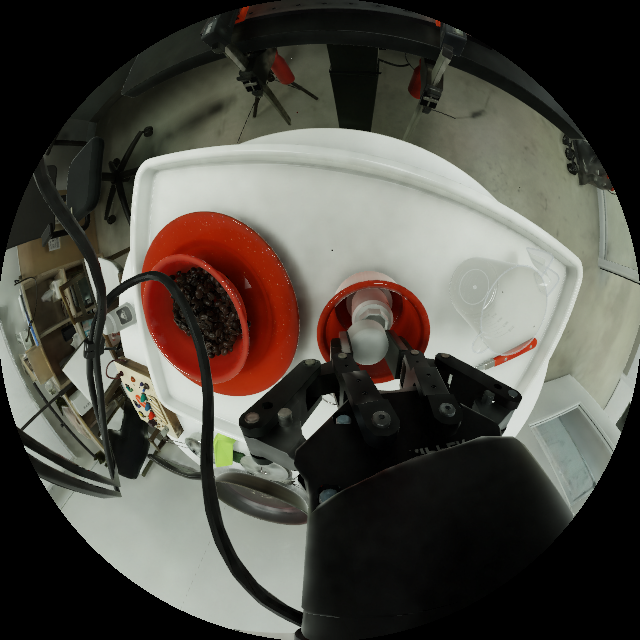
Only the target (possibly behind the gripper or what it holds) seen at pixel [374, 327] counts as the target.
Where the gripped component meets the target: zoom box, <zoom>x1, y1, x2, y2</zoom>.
<zoom>320, 300, 420, 400</zoom>
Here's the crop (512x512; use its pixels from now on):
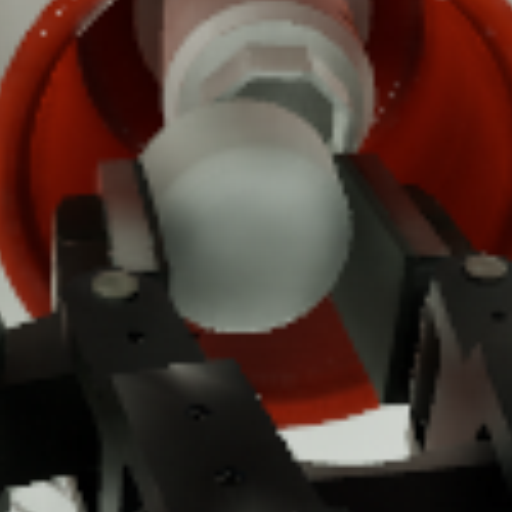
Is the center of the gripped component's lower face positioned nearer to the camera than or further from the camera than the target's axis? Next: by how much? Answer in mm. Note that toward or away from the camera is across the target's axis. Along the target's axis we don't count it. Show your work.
Leading end at (233, 199), target at (278, 142)
Gap along the axis ≈ 14.1 mm
Pushed straight on, it lands at (230, 159)
Its miss has a component of 9.6 px further from the camera
Scale that way ≈ 5.65 px/mm
Offset = 9.6 / 5.65 = 1.7 mm
Answer: 1.7 mm further
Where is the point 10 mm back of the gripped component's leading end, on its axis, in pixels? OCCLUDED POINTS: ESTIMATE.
(245, 230)
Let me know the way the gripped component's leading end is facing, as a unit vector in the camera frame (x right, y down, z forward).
[0.01, -0.37, 0.93]
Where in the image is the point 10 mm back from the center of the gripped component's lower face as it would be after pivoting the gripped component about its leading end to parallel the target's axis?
(235, 231)
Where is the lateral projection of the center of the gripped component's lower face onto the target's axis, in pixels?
(285, 182)
